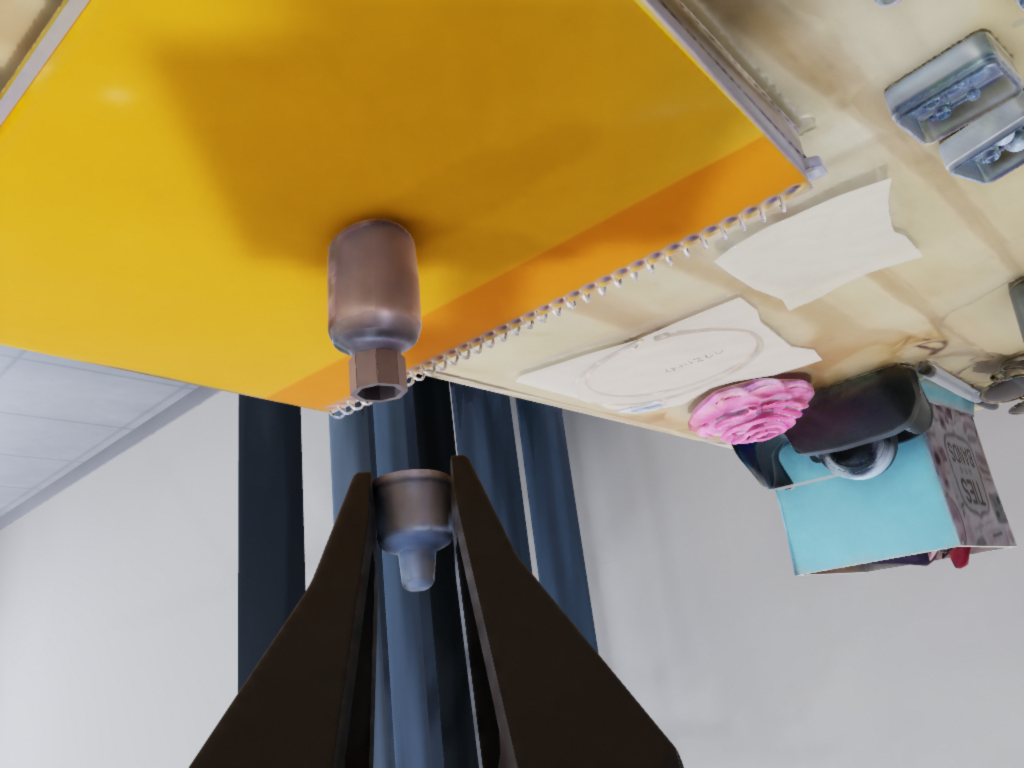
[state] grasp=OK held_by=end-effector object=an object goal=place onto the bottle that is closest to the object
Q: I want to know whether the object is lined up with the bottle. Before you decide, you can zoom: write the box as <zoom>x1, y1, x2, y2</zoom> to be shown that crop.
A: <zoom>200, 300, 560, 660</zoom>
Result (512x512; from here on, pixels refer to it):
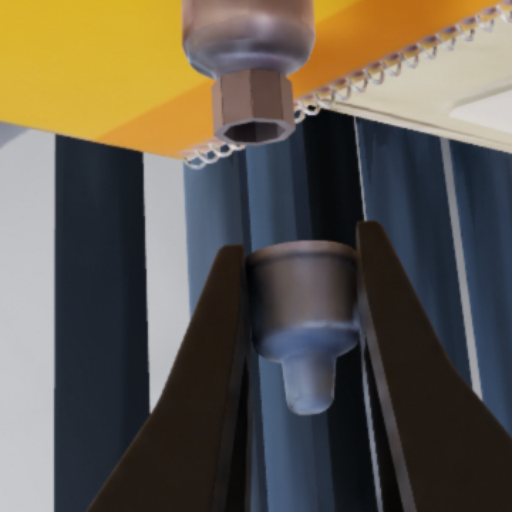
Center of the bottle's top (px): (254, 132)
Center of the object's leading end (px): (300, 260)
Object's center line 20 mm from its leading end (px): (309, 396)
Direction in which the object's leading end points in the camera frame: [-0.13, -0.88, 0.46]
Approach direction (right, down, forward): [-0.12, -0.93, 0.34]
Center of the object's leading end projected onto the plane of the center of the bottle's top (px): (288, 115)
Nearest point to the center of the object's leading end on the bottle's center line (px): (264, 274)
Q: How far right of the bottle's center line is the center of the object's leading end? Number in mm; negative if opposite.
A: 5.5
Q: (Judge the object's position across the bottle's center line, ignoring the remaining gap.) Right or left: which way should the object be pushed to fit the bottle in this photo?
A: It should be pushed to the left.
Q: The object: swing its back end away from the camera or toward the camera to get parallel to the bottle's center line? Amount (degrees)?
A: Away, 7°
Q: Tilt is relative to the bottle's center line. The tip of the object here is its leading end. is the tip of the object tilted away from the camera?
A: yes
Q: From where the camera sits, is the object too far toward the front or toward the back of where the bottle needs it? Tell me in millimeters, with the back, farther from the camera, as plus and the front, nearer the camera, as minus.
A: -6.6 mm
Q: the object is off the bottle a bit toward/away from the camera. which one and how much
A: toward, 6.6 mm
